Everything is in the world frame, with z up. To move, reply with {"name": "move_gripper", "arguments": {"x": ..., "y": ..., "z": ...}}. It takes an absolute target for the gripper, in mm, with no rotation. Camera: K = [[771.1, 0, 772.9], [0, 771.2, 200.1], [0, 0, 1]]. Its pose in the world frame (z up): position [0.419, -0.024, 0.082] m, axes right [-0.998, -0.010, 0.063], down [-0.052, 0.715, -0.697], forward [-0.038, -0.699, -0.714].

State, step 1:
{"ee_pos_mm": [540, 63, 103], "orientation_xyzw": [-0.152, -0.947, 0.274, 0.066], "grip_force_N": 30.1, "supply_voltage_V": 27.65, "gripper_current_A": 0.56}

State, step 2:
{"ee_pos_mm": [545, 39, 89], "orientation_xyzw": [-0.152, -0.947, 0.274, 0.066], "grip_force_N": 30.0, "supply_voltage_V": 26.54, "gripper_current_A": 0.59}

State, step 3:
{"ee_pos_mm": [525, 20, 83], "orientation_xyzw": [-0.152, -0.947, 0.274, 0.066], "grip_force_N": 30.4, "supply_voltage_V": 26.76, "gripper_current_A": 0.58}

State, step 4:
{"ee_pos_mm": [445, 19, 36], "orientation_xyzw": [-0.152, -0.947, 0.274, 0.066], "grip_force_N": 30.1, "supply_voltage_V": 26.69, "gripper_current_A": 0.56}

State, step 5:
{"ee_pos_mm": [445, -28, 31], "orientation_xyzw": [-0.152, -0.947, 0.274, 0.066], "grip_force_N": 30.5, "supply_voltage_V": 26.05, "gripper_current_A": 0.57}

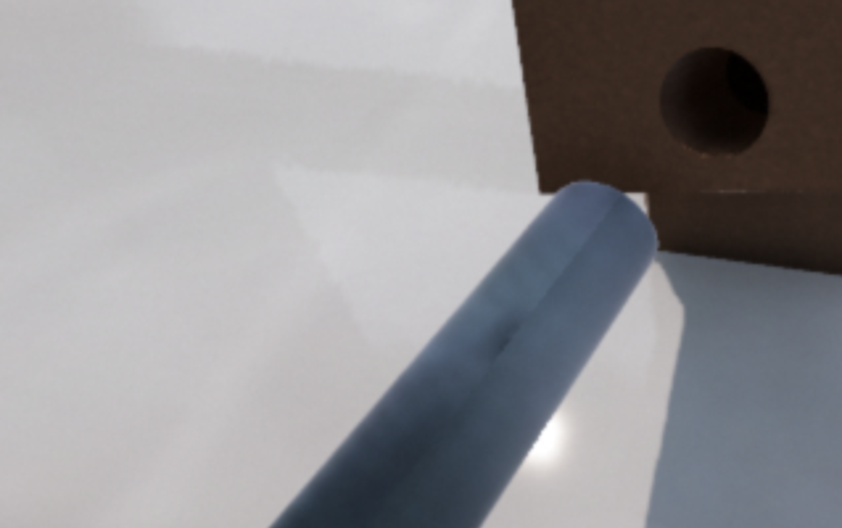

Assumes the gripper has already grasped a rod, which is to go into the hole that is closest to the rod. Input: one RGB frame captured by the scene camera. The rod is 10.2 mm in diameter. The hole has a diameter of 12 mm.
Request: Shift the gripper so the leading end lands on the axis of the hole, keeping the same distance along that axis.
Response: {"name": "move_gripper", "arguments": {"x": 441, "y": -31, "z": 38}}

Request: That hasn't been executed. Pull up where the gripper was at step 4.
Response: [445, 19, 36]
